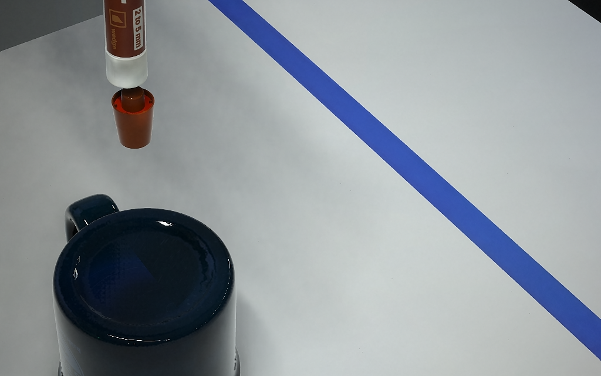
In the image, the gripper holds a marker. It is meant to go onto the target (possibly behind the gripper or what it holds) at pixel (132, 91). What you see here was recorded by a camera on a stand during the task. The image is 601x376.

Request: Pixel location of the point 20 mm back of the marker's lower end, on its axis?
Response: x=125, y=39

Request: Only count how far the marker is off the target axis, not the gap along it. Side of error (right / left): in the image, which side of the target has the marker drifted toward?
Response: Left

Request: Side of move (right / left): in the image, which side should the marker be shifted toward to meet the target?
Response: Right

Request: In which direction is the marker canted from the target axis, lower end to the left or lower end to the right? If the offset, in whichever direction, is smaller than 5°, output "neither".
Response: neither

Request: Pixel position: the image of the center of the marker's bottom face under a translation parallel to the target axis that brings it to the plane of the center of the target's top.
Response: x=127, y=87

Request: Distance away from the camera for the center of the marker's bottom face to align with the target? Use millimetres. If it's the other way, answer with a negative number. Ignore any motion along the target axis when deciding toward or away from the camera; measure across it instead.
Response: -3

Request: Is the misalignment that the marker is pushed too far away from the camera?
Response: Yes

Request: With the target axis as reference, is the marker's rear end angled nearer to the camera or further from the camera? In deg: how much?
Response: nearer, 1°

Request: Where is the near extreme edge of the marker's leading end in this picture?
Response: x=127, y=88
